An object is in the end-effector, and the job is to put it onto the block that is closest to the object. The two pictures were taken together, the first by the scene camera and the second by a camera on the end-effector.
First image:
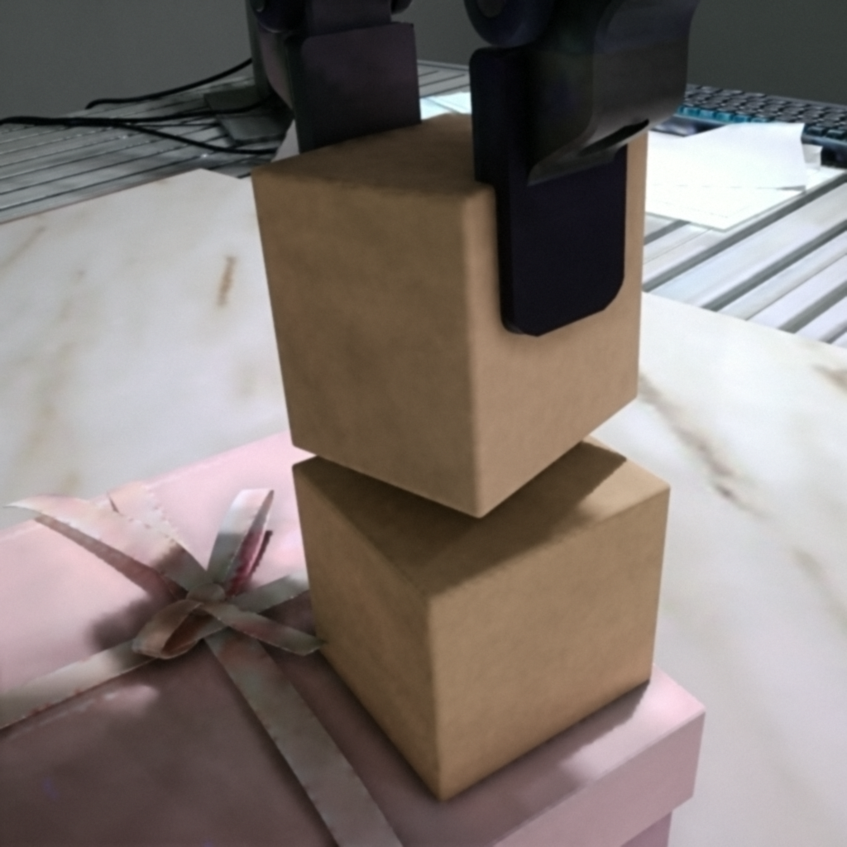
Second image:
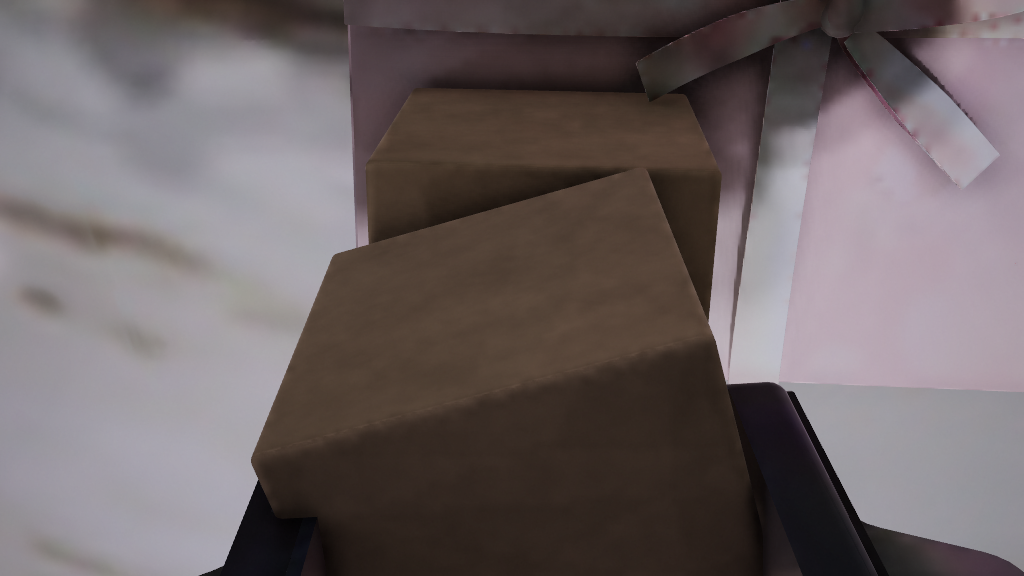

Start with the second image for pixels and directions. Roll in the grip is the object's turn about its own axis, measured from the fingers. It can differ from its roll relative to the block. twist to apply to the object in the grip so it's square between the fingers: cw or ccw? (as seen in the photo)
cw

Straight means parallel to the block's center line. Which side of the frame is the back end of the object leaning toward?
Right

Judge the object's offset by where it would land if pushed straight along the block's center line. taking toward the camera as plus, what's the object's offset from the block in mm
+1 mm

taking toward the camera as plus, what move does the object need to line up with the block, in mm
-1 mm

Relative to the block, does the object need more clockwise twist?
Yes.
